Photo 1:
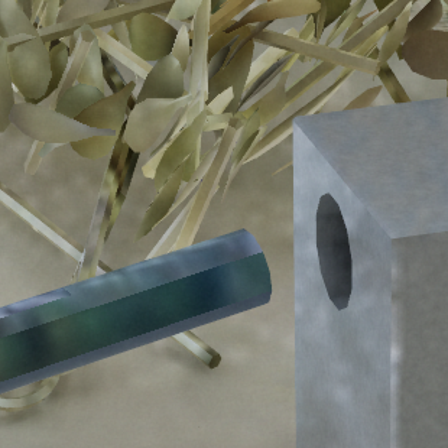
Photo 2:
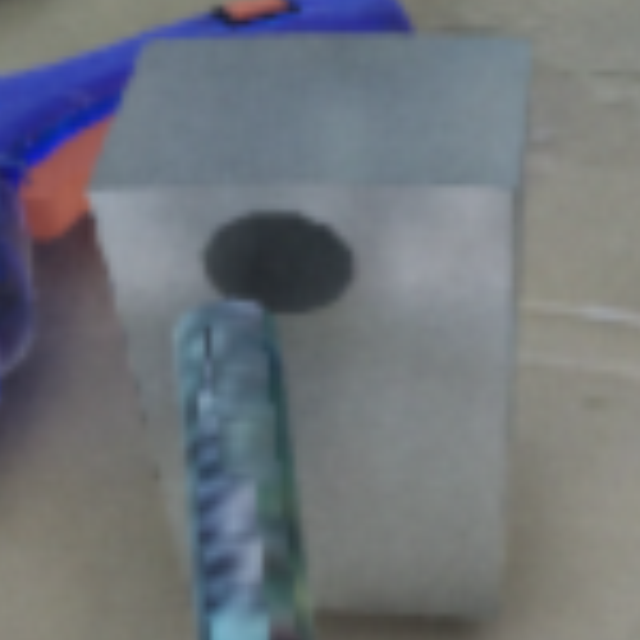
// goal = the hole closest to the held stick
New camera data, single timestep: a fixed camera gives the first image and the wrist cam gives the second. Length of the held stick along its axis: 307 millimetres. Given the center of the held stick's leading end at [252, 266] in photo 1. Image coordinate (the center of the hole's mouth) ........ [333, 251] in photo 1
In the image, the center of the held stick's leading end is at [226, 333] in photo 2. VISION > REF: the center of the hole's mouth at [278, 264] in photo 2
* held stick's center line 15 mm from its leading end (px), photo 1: [148, 301]
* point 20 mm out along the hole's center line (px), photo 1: [182, 272]
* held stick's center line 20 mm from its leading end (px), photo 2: [239, 464]
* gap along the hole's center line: 9.5 mm
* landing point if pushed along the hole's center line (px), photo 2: [239, 282]
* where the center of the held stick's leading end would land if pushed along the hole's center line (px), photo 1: [323, 257]

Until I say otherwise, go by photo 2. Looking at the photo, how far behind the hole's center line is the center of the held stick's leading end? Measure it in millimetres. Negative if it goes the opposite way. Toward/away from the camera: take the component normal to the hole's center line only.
3.5

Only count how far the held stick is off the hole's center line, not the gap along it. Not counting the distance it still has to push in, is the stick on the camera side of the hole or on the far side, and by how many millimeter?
On the far side, 3.5 mm.

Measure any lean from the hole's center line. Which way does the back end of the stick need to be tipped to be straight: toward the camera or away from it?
The back end needs to be tipped toward the camera.

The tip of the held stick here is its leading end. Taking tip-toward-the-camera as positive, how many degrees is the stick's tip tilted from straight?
3 degrees

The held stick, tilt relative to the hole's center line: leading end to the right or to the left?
left

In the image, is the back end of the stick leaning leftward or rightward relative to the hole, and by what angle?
Rightward, 12°
